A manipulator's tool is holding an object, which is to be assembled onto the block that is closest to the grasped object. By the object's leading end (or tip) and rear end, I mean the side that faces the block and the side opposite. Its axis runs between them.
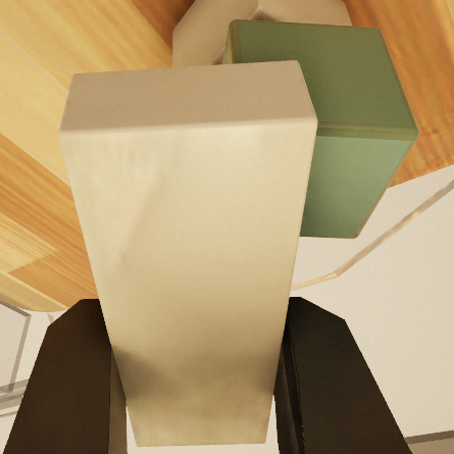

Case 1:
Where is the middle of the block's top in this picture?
(307, 191)
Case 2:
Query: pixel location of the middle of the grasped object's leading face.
(193, 278)
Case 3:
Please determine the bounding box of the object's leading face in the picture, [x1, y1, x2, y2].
[71, 57, 298, 392]
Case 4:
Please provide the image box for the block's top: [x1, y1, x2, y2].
[213, 123, 426, 242]
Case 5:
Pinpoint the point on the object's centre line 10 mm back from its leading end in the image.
(195, 323)
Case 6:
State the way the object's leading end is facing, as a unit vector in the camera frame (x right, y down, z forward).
[0.00, -0.72, 0.70]
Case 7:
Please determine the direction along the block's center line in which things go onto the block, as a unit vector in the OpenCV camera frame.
[0.01, -0.80, 0.60]
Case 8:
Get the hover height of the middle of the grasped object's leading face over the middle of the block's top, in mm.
9 mm
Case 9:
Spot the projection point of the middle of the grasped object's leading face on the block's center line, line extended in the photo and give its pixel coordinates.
(314, 232)
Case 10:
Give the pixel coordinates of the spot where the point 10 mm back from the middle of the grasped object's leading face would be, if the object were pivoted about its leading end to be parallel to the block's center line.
(194, 327)
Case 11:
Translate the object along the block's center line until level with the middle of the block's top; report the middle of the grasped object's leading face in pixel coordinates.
(192, 239)
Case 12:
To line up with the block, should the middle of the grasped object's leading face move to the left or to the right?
right
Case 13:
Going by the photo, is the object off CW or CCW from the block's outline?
It's off 7° CCW.
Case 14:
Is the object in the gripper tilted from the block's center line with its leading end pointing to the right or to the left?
left
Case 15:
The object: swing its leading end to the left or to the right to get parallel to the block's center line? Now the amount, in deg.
right, 2°
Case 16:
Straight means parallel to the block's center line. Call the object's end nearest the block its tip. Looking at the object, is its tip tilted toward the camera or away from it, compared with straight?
away
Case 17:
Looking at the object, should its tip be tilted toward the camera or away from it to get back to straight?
toward
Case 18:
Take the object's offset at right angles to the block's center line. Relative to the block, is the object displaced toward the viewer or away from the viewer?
Away from the viewer
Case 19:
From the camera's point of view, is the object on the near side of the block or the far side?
The far side.
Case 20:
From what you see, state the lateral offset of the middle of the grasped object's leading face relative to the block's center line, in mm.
25 mm
